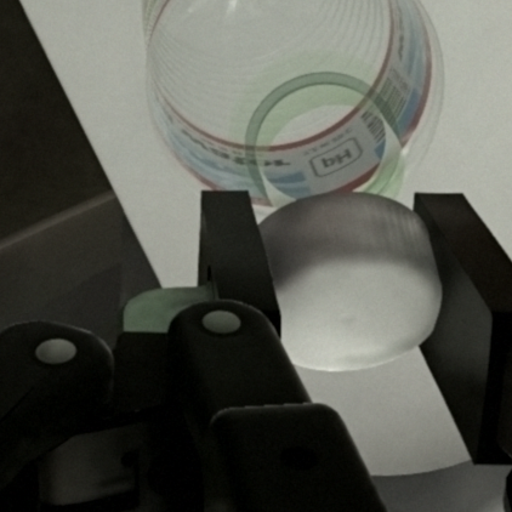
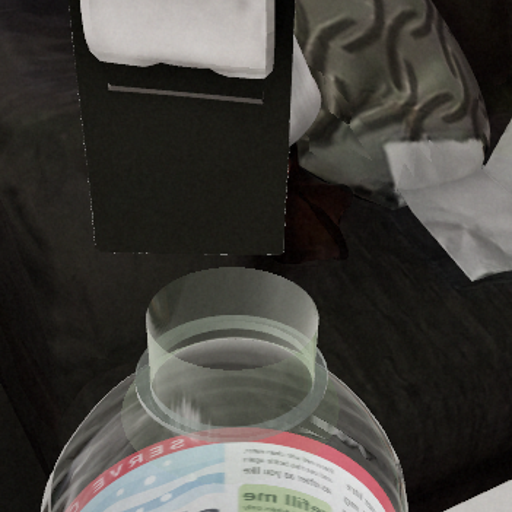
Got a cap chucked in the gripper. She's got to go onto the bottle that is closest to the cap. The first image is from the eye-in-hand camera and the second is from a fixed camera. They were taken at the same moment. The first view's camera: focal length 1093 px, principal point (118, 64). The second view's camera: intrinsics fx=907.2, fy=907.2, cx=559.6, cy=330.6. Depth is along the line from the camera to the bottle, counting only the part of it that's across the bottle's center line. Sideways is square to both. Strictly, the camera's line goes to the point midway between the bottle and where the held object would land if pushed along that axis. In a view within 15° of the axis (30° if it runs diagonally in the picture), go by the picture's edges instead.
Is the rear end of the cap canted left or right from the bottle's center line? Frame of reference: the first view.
left
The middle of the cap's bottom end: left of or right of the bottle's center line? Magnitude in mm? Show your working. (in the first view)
Leading end at (335, 255), bottle at (323, 148)
Gap along the axis ≈ 39.2 mm
Pushed straight on, it lands at (297, 156)
Its miss has a component of 26.7 px left
Scale that way ≈ 5.62 px/mm
Offset = 26.7 / 5.62 = 4.8 mm
Final answer: left, 4.8 mm
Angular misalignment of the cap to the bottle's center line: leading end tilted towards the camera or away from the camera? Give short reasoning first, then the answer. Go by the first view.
Leading end at (335, 255)
10 mm back along its center line: (346, 311)
If it were straight, that would be at (348, 288)
The difference has a component of 24.0 px away from the camera
At about 6.5 px/mm, that's 24.0 / 6.5 = 3.7 mm
Its rear end leans asin(3.7 / 10) = 22° that way, so its leading end points towards the camera
Final answer: towards
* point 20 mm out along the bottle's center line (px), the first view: (343, 193)
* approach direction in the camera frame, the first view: [0.02, -0.29, 0.96]
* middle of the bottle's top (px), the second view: (234, 370)
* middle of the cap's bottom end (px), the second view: (220, 126)
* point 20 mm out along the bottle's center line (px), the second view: (234, 265)
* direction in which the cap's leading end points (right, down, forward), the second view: [0.18, 0.69, 0.70]
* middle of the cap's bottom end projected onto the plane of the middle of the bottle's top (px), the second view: (224, 351)
